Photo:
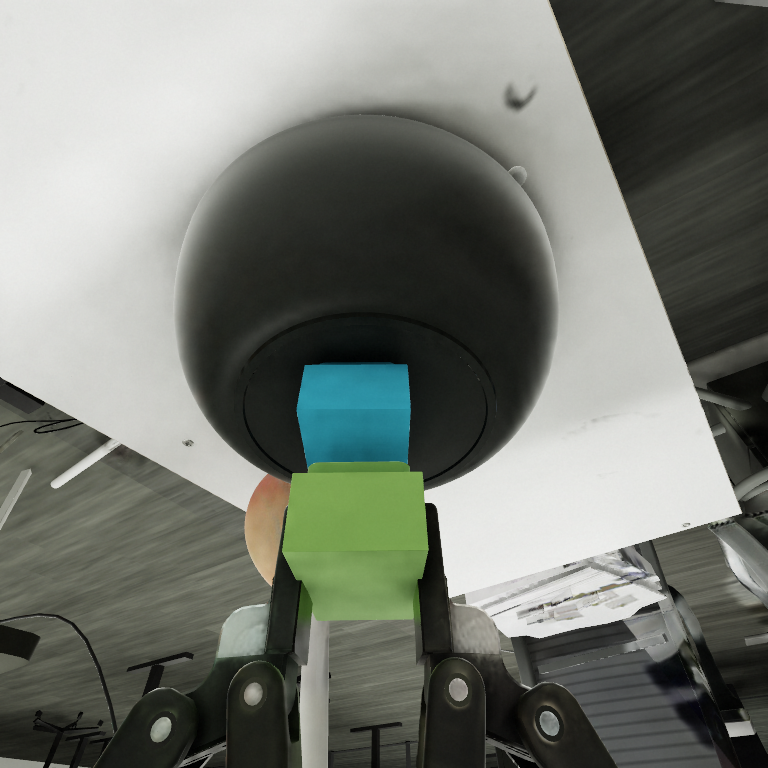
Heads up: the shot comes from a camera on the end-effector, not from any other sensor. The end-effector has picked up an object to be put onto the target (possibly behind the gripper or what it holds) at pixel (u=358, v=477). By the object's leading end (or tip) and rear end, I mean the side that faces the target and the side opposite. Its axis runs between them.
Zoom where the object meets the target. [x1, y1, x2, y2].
[240, 350, 590, 700]
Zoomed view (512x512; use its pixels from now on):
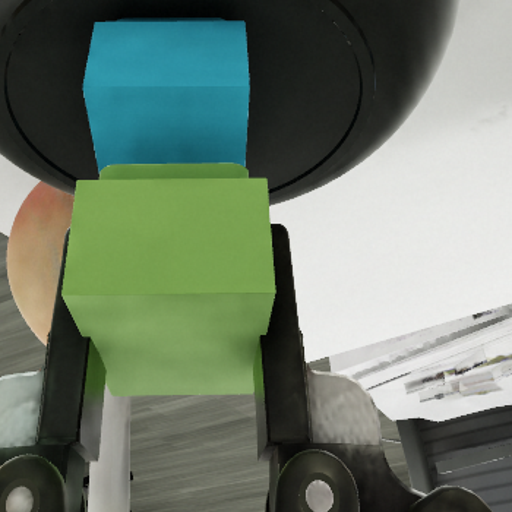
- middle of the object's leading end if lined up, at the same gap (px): x=171, y=234
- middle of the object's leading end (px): x=179, y=233
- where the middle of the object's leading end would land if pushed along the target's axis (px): x=181, y=184
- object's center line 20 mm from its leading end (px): x=177, y=333
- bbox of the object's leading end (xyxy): [97, 161, 249, 285]
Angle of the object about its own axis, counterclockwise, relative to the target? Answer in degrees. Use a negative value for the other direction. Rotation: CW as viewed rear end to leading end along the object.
0
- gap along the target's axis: 12 mm
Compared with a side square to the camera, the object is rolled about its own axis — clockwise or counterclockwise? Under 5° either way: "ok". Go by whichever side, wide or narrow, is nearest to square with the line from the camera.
ok
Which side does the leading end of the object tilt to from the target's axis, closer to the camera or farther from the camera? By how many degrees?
closer, 7°
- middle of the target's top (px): x=173, y=185
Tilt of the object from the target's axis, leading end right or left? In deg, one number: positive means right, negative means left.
-1
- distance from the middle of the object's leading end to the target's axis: 2 mm
